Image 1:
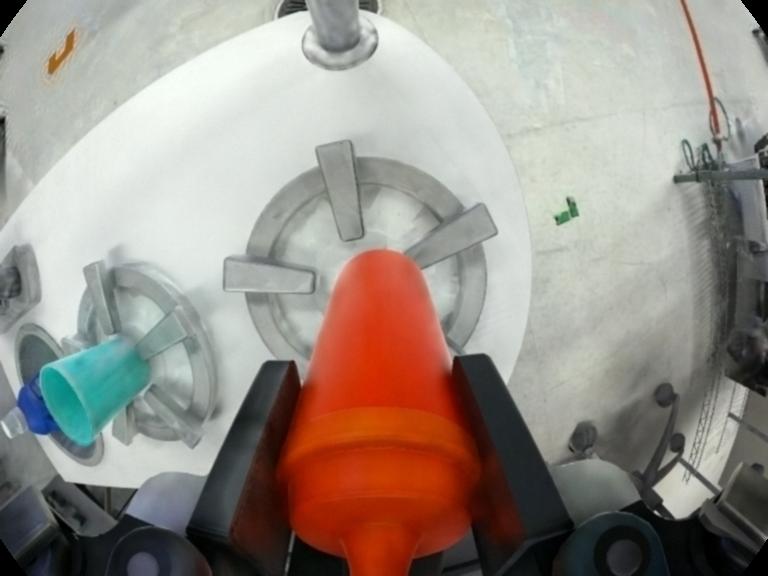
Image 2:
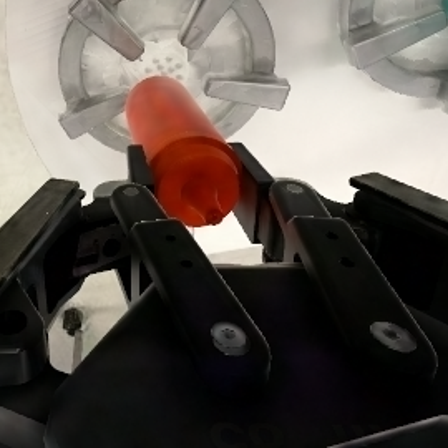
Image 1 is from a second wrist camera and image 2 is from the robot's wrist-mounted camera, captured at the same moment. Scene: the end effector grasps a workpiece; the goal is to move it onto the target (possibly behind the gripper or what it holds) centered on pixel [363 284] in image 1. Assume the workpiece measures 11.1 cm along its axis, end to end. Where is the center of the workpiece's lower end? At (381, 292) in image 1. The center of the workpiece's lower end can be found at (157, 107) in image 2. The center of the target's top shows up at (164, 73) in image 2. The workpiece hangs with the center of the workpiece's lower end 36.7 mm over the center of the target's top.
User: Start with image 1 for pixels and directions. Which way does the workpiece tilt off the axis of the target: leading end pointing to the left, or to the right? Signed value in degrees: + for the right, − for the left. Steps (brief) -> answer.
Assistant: Leading end at (381, 292)
50 mm back along its center line: (381, 372)
If it were straight, that would be at (386, 333)
The difference has a component of 5.6 px to the left
At about 4.08 px/mm, that's 5.6 / 4.08 = 1.4 mm
Its tail end leans asin(1.4 / 50) = 2° that way, so its leading end points to the right
Answer: 2
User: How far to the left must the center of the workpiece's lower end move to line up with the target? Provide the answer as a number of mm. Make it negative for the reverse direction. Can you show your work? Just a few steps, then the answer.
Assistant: Leading end at (381, 292), target at (363, 284)
Gap along the axis ≈ 36.7 mm
Pushed straight on, it lands at (378, 277)
Its miss has a component of 15.1 px to the right
Scale that way ≈ 1.97 px/mm
Offset = 15.1 / 1.97 = 7.7 mm
Answer: 7.7
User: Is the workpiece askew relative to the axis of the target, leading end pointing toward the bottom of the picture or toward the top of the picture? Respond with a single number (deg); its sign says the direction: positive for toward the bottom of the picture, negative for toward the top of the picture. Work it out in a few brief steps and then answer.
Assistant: Leading end at (381, 292)
50 mm back along its center line: (381, 372)
If it were straight, that would be at (386, 333)
The difference has a component of 41.2 px toward the bottom of the picture
At about 3.75 px/mm, that's 41.2 / 3.75 = 11.0 mm
Its tail end leans asin(11.0 / 50) = 13° that way, so its leading end points toward the top of the picture
Answer: -13
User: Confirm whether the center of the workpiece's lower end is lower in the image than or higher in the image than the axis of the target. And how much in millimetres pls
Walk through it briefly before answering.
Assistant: Leading end at (381, 292), target at (363, 284)
Gap along the axis ≈ 36.7 mm
Pushed straight on, it lands at (378, 277)
Its miss has a component of 6.6 px toward the top of the picture
Scale that way ≈ 1.95 px/mm
Offset = 6.6 / 1.95 = 3.4 mm
Answer: higher, 3.4 mm
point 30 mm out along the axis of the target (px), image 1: (362, 297)
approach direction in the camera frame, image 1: [-0.04, -0.18, 0.98]
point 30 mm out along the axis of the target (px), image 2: (171, 96)
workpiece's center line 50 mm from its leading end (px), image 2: (174, 140)
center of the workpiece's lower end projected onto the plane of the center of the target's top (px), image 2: (151, 78)
